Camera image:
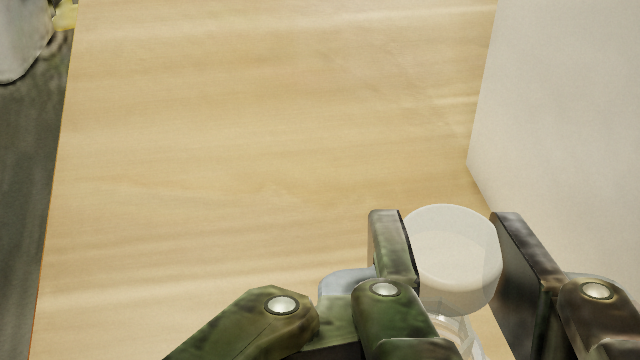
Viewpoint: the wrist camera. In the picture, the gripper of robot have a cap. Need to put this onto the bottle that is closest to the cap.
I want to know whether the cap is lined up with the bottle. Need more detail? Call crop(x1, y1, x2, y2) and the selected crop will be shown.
crop(320, 160, 520, 360)
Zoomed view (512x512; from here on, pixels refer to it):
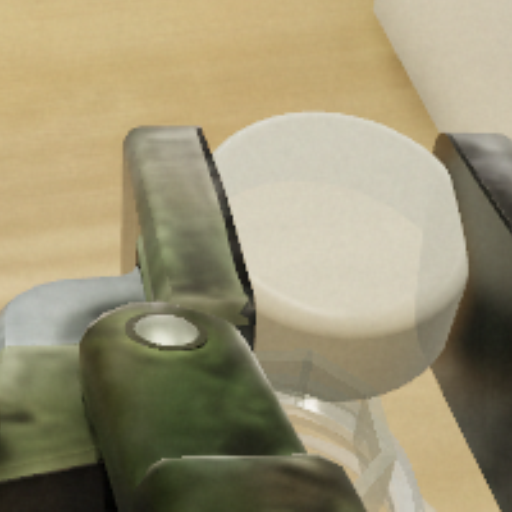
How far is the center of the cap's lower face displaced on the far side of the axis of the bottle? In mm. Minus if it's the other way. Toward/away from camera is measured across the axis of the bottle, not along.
6
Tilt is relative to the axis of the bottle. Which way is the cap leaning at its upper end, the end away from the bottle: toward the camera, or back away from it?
Toward the camera
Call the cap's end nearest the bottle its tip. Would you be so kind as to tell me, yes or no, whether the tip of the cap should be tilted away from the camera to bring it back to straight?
No
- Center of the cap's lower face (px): [316, 285]
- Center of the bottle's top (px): [290, 426]
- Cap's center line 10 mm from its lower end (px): [333, 218]
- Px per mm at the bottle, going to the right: 10.7
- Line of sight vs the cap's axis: 38°
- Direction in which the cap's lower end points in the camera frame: [-0.02, 0.70, 0.72]
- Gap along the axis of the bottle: 14 mm
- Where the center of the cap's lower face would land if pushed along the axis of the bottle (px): [297, 381]
